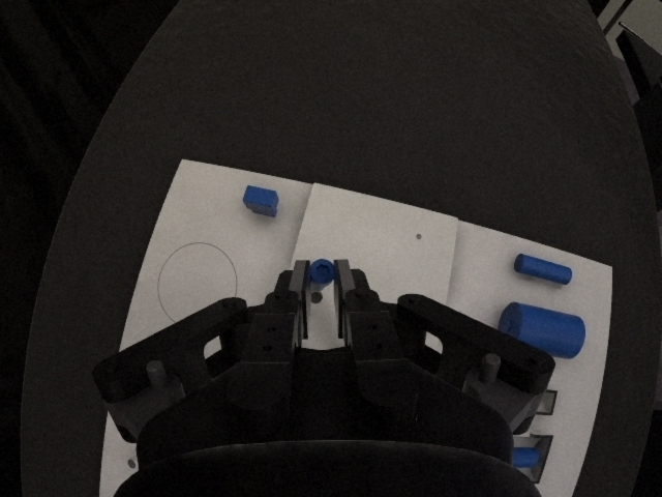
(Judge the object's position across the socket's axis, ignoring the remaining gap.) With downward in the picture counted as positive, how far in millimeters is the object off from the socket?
-3.7 mm
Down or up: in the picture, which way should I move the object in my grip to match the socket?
down
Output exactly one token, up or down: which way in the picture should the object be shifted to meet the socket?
down
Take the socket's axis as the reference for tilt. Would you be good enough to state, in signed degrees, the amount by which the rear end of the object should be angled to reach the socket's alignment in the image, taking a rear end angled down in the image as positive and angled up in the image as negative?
+5°
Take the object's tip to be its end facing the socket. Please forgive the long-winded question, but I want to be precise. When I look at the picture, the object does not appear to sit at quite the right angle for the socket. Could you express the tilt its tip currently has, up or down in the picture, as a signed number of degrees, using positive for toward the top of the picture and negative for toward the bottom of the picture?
-5°
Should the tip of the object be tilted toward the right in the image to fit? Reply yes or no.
yes
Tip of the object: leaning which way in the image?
Left
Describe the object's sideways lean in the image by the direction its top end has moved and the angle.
Right, 6°
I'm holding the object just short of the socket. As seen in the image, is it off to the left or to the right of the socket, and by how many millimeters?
To the right, 2.5 mm
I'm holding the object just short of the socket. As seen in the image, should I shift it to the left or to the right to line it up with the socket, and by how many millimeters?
To the left, 2.5 mm
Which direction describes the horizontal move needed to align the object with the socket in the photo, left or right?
Left
